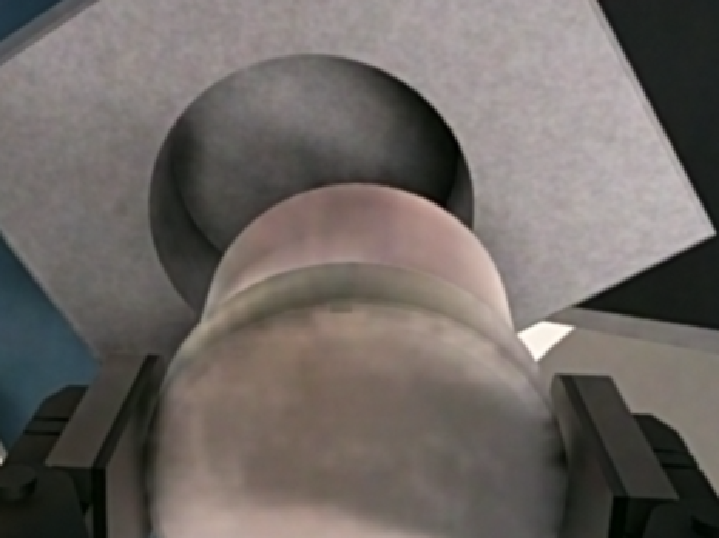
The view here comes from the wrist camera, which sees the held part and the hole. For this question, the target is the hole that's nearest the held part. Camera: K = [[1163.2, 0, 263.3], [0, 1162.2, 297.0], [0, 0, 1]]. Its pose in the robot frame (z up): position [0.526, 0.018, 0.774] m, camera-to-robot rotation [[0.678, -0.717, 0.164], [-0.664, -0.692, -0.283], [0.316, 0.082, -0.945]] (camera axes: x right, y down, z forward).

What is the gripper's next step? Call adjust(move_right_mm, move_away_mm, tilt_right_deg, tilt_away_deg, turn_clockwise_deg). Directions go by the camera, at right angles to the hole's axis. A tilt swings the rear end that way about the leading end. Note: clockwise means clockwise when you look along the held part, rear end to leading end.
adjust(-7.9, -13.9, 1, 0, 0)

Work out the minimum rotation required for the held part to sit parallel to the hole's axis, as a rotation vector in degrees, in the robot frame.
[1, 1, 0]

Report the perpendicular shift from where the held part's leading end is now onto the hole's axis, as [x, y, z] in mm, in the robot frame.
[2.9, 15.6, 1.7]

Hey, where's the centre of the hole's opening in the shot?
(309, 215)

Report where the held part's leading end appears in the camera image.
(355, 318)

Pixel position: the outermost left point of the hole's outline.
(148, 211)

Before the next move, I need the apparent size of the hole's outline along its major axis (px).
325

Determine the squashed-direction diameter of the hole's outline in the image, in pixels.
302

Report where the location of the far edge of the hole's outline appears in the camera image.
(307, 358)

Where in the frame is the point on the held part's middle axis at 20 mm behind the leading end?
(354, 379)

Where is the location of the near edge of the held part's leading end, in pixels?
(361, 180)

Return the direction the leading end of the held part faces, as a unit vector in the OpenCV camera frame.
[0.08, -0.43, 0.90]

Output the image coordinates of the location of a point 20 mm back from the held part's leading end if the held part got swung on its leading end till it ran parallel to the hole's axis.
(356, 379)

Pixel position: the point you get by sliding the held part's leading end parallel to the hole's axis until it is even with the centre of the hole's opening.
(355, 293)
